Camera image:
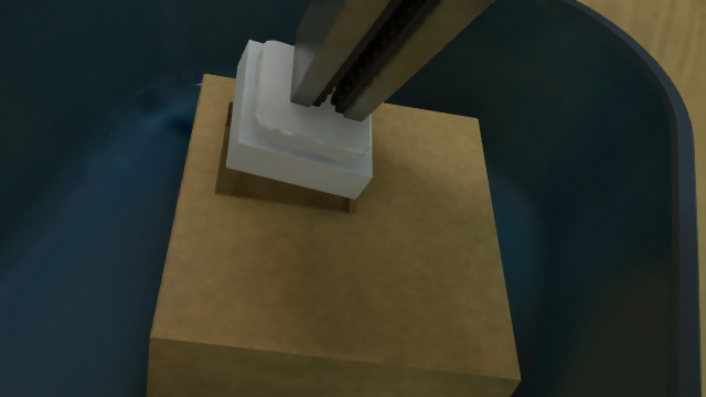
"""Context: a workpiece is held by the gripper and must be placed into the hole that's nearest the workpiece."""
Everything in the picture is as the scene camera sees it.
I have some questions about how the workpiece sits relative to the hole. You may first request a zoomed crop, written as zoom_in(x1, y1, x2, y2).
zoom_in(180, 0, 470, 290)
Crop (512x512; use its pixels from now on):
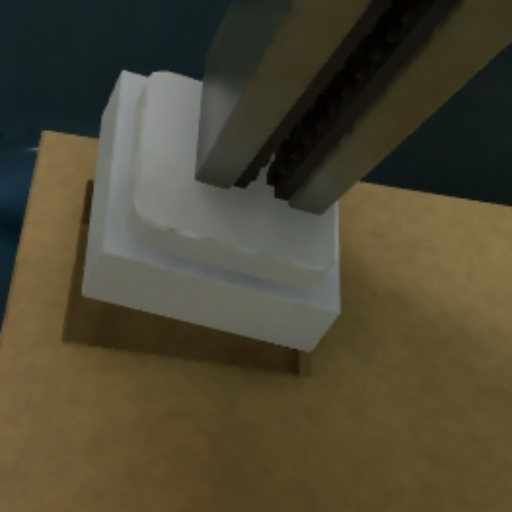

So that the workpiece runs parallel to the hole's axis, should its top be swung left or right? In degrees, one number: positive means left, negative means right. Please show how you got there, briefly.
Bottom at (204, 232)
10 mm back along its center line: (230, 186)
If it were straight, that would be at (216, 175)
The difference has a component of 16.1 px right
At about 7.78 px/mm, that's 16.1 / 7.78 = 2.1 mm
Its top leans asin(2.1 / 10) = 12° that way, so its bottom points left
Answer: 12

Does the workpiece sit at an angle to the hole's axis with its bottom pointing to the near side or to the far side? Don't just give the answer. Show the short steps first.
Bottom at (204, 232)
10 mm back along its center line: (230, 186)
If it were straight, that would be at (216, 175)
The difference has a component of 6.1 px to the near side
At about 4.87 px/mm, that's 6.1 / 4.87 = 1.3 mm
Its top leans asin(1.3 / 10) = 7° that way, so its bottom points to the far side
Answer: Far side

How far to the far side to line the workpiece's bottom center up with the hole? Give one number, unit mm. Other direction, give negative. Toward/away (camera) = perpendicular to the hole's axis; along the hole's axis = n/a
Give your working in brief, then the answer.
Bottom at (204, 232), hole at (194, 273)
Gap along the axis ≈ 7.8 mm
Pushed straight in, it lands at (195, 274)
Its miss has a component of 0.2 px to the near side
Scale that way ≈ 4.91 px/mm
Offset = 0.2 / 4.91 = 0.0 mm
Answer: 0.0

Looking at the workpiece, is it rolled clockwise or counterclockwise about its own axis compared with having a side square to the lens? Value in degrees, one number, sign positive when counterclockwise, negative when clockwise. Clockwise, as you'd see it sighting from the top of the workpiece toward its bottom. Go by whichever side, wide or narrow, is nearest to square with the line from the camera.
20

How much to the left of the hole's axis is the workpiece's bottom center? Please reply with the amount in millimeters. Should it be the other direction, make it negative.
-0.1

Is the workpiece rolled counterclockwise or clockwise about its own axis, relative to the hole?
Counterclockwise

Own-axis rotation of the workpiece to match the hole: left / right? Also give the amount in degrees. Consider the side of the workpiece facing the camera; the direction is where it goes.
2 deg left

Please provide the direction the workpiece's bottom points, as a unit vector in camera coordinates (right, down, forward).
[-0.39, 0.53, 0.75]
